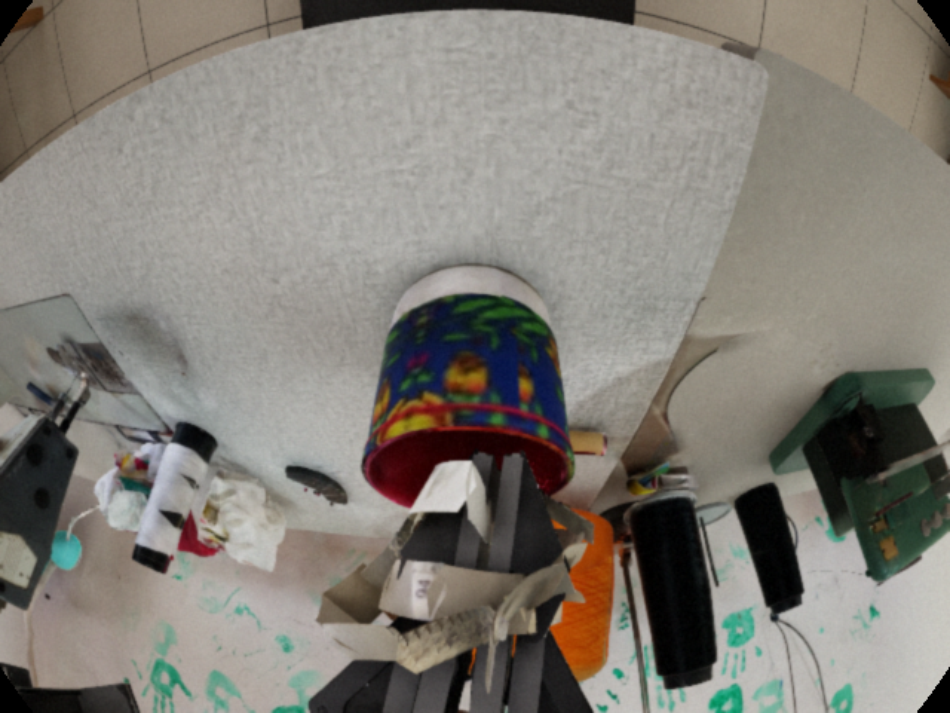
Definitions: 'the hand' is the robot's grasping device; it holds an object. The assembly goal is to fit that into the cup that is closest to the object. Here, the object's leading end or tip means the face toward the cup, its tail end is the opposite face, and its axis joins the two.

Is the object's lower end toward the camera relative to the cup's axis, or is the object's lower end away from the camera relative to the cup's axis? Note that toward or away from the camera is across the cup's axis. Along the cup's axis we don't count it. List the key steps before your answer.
Leading end at [490, 505], cup at [467, 480]
Gap along the axis ≈ 16.0 mm
Pushed straight in, it lands at [490, 463]
Its miss has a component of 16.3 px toward the camera
Scale that way ≈ 1.22 px/mm
Offset = 16.3 / 1.22 = 13.4 mm
=> Toward
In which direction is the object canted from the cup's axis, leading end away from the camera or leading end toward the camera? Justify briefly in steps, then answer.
Leading end at [490, 505]
10 mm back along its center line: [491, 534]
If it were straight, that would be at [491, 533]
The difference has a component of 0.7 px away from the camera
At about 0.93 px/mm, that's 0.7 / 0.93 = 0.8 mm
Its tail end leans asin(0.8 / 10) = 5° that way, so its leading end points toward the camera
=> Toward
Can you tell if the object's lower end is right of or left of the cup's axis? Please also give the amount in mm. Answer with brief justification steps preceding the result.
Leading end at [490, 505], cup at [467, 480]
Gap along the axis ≈ 16.0 mm
Pushed straight in, it lands at [490, 463]
Its miss has a component of 22.2 px right
Scale that way ≈ 2.73 px/mm
Offset = 22.2 / 2.73 = 8.1 mm
=> 8.1 mm right
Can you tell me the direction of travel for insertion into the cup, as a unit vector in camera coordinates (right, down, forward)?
[0.00, -0.72, 0.69]
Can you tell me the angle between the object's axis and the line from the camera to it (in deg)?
73
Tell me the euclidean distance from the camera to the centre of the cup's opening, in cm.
15.1 cm
